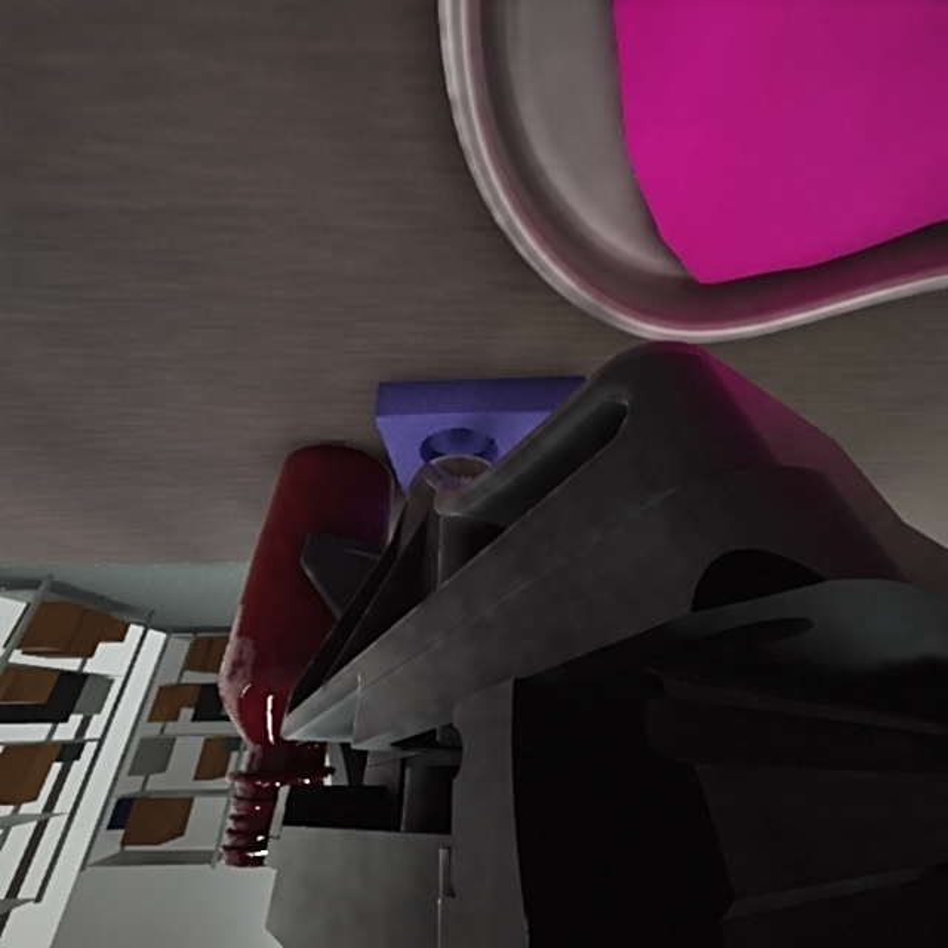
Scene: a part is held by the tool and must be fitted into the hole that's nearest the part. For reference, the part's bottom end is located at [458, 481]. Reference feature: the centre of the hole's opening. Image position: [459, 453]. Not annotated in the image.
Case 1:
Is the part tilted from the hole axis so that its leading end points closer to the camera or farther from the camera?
Farther
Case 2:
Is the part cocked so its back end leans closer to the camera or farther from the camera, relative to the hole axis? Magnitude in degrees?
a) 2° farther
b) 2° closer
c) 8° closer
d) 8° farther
c
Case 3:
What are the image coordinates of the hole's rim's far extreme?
[458, 473]
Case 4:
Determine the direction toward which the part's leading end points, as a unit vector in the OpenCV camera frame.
[-0.04, -0.77, 0.64]
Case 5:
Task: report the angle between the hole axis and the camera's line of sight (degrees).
55°
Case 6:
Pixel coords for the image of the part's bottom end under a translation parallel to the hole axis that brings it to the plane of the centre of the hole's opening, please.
[459, 452]
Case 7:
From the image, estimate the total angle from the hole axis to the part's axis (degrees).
8°
